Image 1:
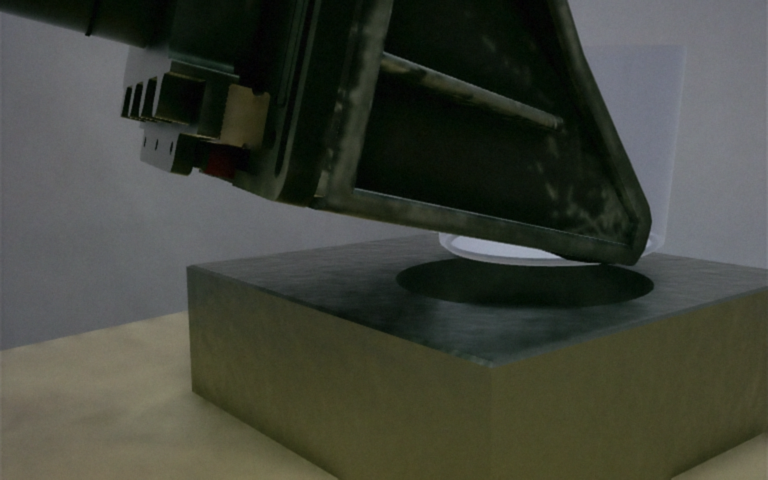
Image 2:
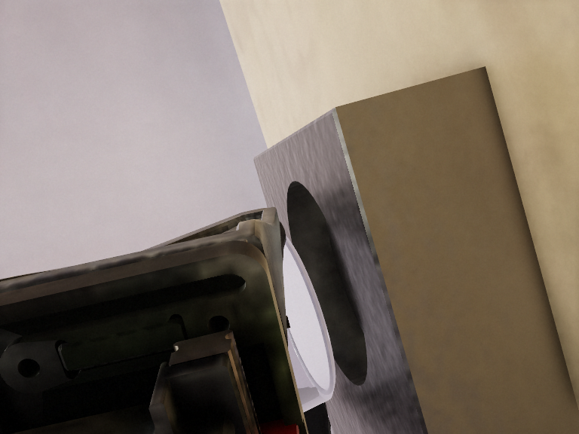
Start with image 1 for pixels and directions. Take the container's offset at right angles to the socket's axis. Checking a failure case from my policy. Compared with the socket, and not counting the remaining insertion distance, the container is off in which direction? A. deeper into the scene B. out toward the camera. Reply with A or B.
A

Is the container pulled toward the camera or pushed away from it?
pushed

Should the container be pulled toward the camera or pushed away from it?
pulled

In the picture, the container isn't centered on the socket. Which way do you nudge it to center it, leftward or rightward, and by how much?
Leftward, 6.1 mm

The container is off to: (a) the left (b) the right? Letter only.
b
